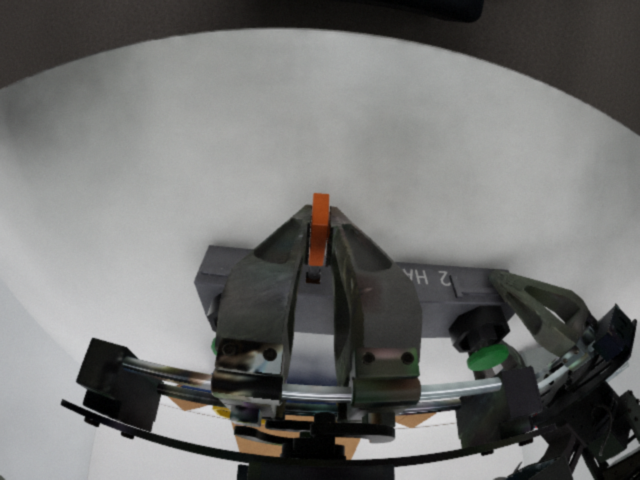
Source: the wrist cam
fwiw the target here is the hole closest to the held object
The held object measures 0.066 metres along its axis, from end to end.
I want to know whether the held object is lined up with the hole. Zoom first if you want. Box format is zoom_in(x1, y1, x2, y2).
zoom_in(250, 220, 350, 320)
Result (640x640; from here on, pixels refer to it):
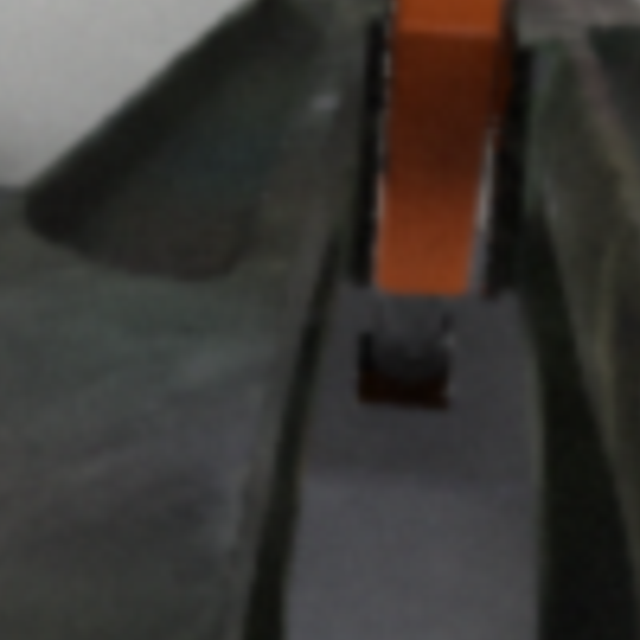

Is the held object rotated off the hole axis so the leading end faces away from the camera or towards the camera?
away

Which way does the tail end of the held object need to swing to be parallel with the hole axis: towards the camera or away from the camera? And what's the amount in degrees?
away, 14.1 deg

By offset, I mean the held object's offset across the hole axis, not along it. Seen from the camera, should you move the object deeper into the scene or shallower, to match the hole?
Shallower
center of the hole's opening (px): (404, 371)
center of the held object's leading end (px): (410, 349)
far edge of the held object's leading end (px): (414, 315)
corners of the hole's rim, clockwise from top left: (360, 332), (452, 340), (449, 411), (354, 403)
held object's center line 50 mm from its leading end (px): (440, 54)
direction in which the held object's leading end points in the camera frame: [-0.06, 0.56, 0.82]
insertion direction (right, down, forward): [-0.09, 0.74, 0.66]
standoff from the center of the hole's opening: 1.4 mm
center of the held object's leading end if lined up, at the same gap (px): (405, 362)
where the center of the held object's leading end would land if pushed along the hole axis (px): (409, 358)
